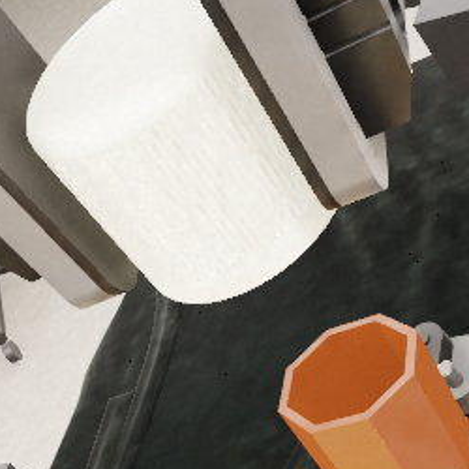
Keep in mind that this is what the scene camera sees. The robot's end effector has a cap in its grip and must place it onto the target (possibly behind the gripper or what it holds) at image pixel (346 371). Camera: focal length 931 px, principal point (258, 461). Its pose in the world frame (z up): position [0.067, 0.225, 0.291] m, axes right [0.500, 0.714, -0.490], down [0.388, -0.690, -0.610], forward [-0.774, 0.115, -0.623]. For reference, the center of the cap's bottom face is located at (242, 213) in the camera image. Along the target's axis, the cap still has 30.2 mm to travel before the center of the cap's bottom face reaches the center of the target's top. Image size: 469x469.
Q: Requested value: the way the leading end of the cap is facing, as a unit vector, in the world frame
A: [-0.11, 0.08, -0.99]

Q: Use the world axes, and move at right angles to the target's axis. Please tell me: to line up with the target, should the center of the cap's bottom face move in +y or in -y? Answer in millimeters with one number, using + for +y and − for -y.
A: +0.3

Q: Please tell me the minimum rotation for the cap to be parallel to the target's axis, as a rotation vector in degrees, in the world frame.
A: [-5, -7, 0]

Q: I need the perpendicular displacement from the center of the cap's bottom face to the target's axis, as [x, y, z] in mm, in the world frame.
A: [0.0, 0.3, 0.0]

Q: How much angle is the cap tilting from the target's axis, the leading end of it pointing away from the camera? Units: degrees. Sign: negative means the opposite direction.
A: +8

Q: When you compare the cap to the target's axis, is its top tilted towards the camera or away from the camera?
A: towards
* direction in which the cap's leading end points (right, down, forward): [0.49, 0.50, 0.71]
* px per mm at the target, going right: 6.8
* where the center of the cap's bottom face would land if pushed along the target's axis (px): (345, 372)
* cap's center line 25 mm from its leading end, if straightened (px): (129, 37)
